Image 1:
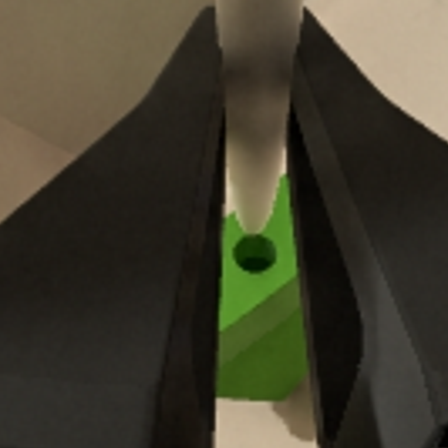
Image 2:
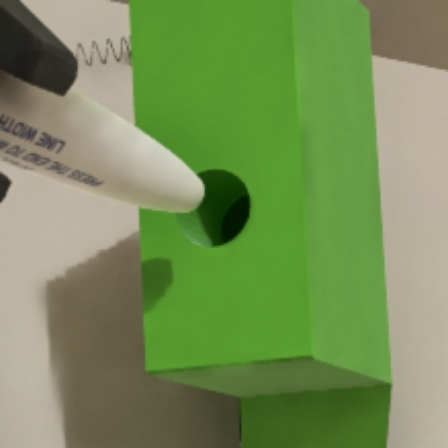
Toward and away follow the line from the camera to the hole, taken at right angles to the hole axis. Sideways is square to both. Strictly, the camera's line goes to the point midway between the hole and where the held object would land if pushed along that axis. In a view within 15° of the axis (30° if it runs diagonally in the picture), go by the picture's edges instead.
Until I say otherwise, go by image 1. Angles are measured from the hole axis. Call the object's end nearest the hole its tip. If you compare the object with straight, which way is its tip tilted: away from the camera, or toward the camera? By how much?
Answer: Away from the camera, 3 degrees
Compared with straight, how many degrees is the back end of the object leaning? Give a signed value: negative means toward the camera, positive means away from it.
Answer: -3°
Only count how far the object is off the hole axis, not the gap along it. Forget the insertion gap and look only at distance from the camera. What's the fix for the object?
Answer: Move it toward the camera.
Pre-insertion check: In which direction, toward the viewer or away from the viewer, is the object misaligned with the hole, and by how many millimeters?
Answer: Away from the viewer, 1.8 mm
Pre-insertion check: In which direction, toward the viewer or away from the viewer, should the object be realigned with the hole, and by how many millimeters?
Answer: Toward the viewer, 1.8 mm
